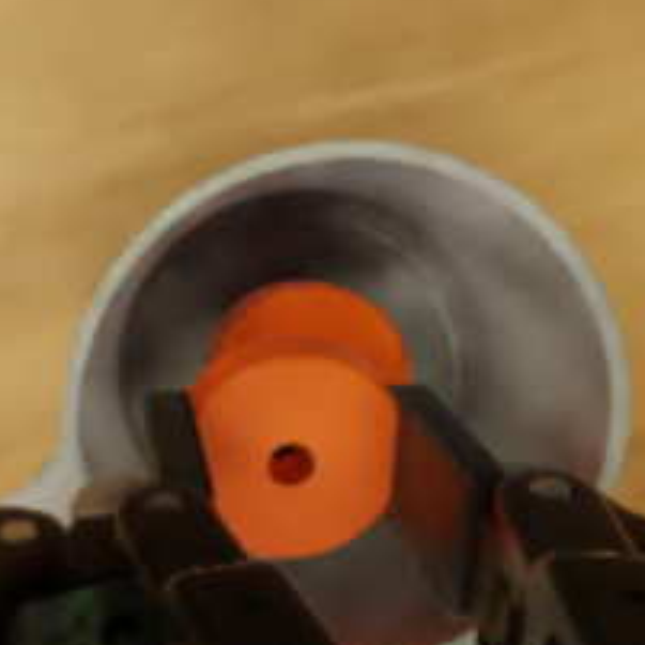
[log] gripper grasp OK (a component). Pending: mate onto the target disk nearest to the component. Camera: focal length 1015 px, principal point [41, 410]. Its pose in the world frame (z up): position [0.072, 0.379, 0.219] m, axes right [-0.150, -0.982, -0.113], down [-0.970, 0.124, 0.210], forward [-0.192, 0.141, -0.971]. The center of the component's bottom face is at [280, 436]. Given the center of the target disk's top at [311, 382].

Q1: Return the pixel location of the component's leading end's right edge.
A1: [390, 434]

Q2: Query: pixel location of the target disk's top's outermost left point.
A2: [212, 380]

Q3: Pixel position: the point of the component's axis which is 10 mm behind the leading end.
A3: [293, 463]

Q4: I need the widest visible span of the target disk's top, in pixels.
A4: 200 px

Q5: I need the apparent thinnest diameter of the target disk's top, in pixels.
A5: 187 px

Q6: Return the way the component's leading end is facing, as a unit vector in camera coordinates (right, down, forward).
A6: [0.01, -0.41, 0.91]

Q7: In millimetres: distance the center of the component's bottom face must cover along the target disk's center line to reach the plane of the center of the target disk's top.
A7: Hard to tell when looking along the axis: about 8 to 29 mm. A side view would settle it.

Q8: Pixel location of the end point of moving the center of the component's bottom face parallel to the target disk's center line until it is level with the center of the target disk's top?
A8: [265, 405]

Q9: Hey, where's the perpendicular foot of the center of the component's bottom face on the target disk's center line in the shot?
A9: [332, 409]

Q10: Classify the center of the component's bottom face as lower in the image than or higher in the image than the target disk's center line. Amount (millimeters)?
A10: Lower, 4.7 mm

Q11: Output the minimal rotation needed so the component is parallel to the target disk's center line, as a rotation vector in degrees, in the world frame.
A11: [-4, 13, 0]

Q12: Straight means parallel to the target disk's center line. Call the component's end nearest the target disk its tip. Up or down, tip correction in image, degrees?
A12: Down 12°

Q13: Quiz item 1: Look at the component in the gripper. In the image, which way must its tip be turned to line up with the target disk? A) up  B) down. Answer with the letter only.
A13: B

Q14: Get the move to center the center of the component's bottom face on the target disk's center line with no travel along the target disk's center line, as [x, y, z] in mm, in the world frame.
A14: [3.4, -8.9, 0.0]
